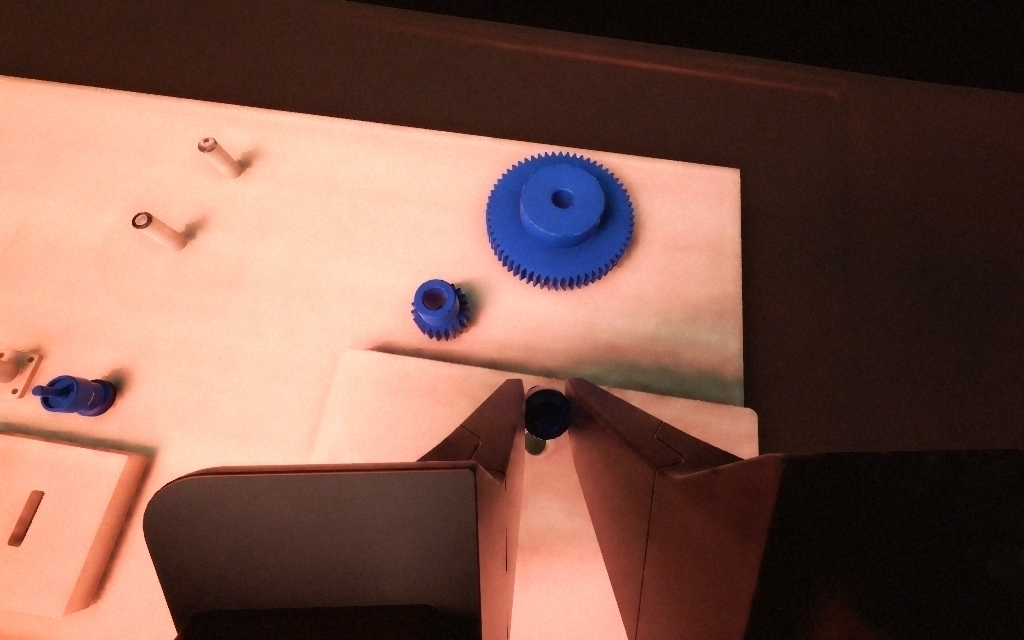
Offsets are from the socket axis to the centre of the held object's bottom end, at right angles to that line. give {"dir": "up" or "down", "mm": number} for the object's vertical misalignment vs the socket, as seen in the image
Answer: {"dir": "up", "mm": 12.6}

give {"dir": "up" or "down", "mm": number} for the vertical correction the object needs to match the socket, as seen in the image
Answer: {"dir": "down", "mm": 12.6}

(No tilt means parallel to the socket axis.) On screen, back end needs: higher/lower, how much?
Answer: Higher, 15°
